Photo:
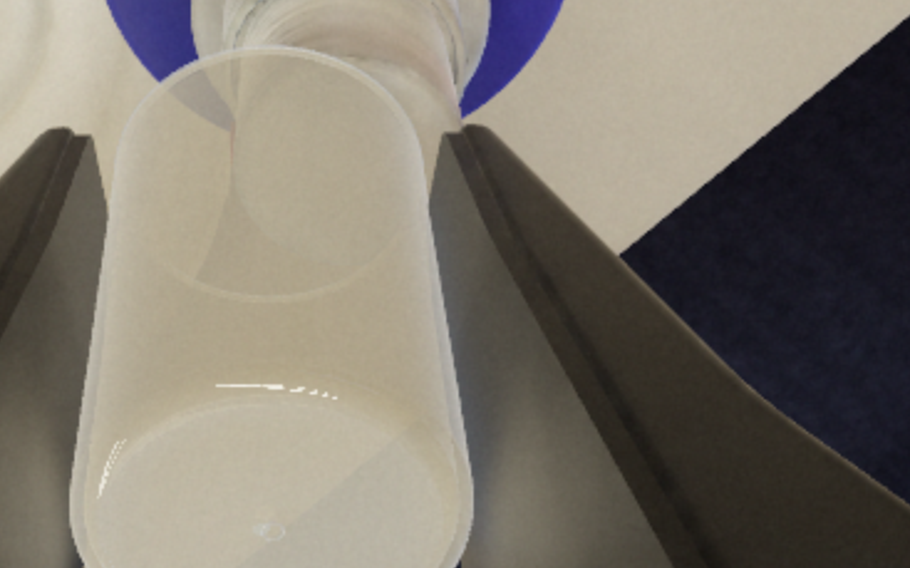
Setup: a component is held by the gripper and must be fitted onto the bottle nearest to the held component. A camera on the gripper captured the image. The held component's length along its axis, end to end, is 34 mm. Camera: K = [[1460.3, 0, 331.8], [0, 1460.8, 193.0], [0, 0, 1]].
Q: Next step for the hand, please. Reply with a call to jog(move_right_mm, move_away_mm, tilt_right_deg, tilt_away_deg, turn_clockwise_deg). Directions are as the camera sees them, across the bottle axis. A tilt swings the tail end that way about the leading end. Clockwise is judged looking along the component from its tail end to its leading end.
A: jog(5.9, 0.2, -1, -5, 0)
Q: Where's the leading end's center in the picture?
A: (269, 180)
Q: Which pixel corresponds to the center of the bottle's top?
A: (351, 170)
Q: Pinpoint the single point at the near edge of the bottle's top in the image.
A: (349, 60)
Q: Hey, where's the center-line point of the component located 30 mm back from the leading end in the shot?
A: (272, 481)
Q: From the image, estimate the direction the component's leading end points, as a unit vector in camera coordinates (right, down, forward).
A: [-0.04, -0.56, 0.83]
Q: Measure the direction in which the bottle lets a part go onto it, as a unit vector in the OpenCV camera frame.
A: [-0.03, -0.48, 0.87]
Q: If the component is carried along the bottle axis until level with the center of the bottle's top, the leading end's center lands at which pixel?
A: (269, 170)
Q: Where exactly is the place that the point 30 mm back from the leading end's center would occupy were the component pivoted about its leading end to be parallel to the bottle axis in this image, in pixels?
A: (264, 445)
